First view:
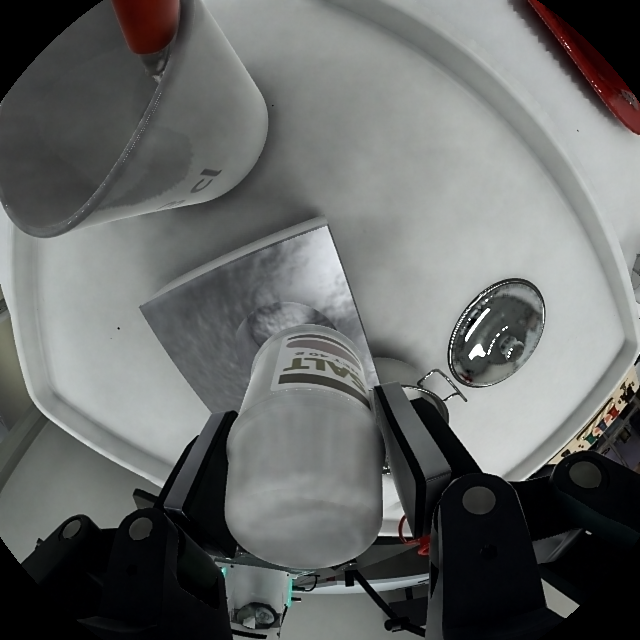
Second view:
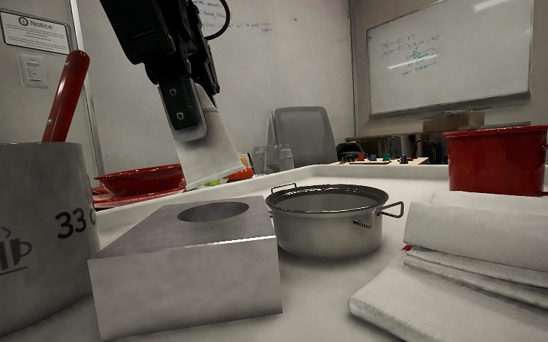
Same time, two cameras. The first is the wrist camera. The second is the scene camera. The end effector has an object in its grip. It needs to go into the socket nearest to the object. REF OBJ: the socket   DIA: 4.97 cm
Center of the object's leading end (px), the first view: [309, 380]
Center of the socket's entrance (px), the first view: [287, 351]
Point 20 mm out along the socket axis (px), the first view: [283, 379]
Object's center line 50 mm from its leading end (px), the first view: [303, 468]
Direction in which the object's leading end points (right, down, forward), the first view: [-0.01, -0.20, 0.98]
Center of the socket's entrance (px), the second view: [214, 210]
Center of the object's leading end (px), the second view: [217, 179]
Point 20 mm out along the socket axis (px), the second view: [211, 182]
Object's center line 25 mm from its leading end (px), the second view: [205, 147]
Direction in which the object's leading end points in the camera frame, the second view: [0.35, 0.94, 0.05]
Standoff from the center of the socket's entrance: 20.7 mm
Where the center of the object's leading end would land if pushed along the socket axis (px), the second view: [220, 206]
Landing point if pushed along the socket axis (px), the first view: [309, 351]
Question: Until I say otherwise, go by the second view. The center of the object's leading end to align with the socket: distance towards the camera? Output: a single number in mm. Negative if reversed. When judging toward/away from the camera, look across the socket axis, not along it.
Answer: 9.1
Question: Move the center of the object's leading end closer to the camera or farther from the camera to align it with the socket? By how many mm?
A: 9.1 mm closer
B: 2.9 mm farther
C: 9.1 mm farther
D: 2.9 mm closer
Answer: A
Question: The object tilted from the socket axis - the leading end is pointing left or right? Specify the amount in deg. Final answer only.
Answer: Right, 14 degrees
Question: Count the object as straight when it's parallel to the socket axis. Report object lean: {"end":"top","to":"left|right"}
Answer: {"end":"top","to":"left"}
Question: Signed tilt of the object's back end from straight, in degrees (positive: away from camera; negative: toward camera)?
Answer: +7°
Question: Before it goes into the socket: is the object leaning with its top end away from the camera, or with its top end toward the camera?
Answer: away
